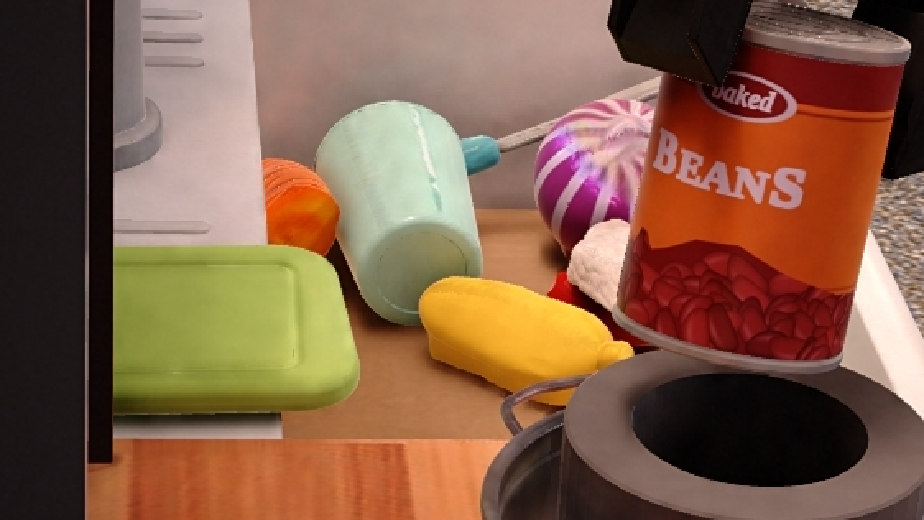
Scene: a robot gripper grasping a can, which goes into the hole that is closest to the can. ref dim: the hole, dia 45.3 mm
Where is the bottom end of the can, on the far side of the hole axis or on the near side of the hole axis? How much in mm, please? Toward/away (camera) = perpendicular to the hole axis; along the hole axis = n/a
far side, 2.8 mm
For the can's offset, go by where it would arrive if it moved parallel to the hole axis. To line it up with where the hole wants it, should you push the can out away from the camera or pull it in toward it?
Pull in
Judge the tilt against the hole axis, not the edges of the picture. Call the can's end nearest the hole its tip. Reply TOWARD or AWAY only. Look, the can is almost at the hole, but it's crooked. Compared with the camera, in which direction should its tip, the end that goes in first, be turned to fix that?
AWAY
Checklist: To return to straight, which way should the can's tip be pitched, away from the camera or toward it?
The tip should be pitched 13° away from the camera.
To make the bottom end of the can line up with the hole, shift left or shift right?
right
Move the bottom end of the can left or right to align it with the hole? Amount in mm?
right, 6.2 mm
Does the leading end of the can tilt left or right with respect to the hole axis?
left
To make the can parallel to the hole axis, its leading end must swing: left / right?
right
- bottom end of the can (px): (726, 337)
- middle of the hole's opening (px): (749, 427)
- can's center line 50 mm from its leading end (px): (780, 80)
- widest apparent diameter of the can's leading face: 234 px
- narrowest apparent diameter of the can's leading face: 56 px
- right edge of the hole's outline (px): (868, 440)
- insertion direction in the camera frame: [-0.07, 0.90, 0.44]
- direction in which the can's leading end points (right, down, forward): [-0.19, 0.95, 0.24]
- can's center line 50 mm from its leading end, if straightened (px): (752, 92)
